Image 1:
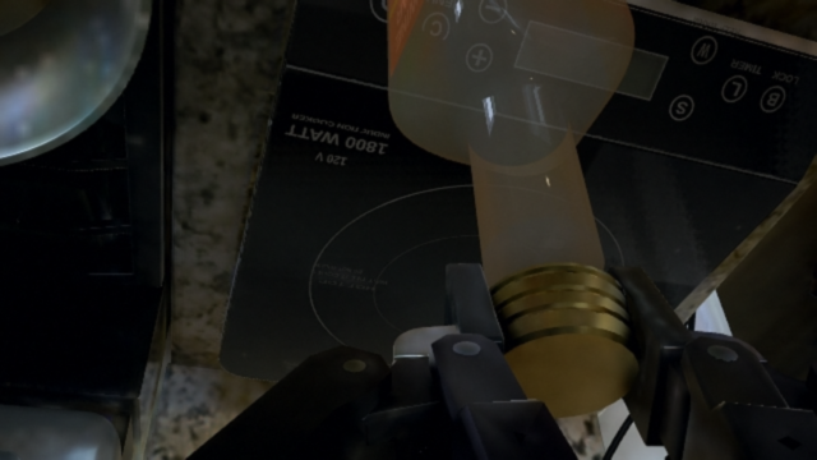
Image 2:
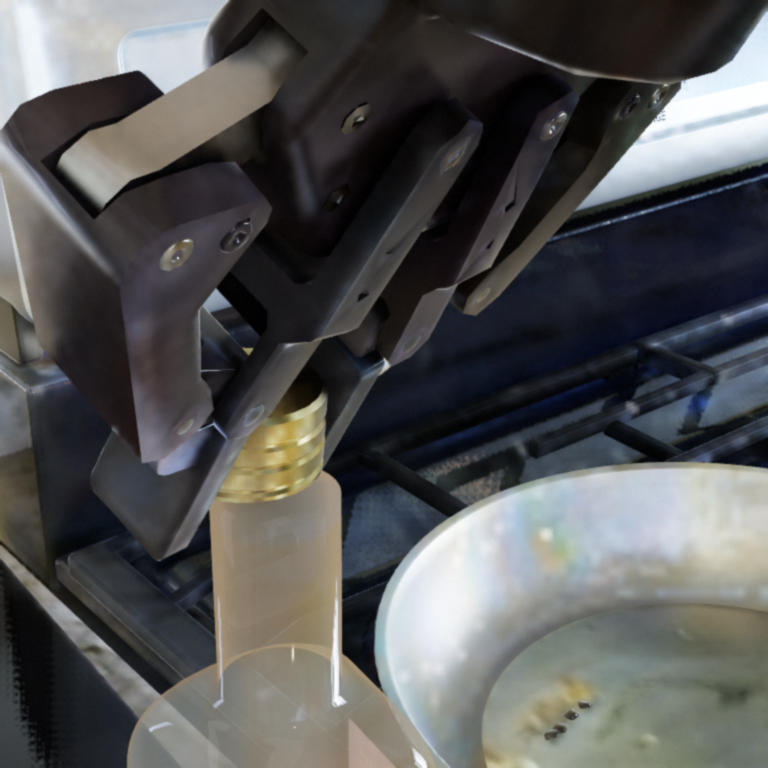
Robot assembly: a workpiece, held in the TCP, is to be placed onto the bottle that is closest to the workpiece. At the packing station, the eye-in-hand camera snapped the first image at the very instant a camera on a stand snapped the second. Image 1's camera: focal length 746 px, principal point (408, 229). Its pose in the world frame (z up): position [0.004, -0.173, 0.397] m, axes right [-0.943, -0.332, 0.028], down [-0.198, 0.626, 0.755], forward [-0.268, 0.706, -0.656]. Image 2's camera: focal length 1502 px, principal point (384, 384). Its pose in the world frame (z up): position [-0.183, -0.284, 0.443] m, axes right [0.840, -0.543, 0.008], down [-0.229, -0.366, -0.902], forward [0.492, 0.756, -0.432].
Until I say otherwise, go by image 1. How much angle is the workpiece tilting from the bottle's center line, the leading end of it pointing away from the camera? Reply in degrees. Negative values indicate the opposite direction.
4
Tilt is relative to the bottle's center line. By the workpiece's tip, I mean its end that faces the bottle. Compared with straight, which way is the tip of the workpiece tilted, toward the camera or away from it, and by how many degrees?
Away from the camera, 4°
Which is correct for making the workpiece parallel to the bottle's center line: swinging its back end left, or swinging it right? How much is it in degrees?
Right, 1°
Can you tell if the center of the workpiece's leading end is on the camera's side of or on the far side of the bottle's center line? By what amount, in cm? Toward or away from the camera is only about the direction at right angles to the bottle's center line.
Far side, 0.7 cm
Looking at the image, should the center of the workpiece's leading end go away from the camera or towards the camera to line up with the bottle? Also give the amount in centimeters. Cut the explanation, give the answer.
Towards, 0.7 cm
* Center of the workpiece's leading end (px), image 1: (551, 311)
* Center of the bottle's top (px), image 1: (543, 270)
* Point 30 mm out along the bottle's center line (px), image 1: (568, 402)
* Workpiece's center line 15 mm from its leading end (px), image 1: (561, 371)
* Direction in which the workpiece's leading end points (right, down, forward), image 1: [0.00, -0.71, 0.70]
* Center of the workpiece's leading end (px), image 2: (240, 460)
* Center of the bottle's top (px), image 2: (275, 493)
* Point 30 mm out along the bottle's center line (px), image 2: (271, 347)
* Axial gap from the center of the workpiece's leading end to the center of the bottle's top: 0.5 cm
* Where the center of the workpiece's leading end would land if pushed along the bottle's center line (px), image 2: (241, 485)
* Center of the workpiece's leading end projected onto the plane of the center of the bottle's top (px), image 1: (547, 290)
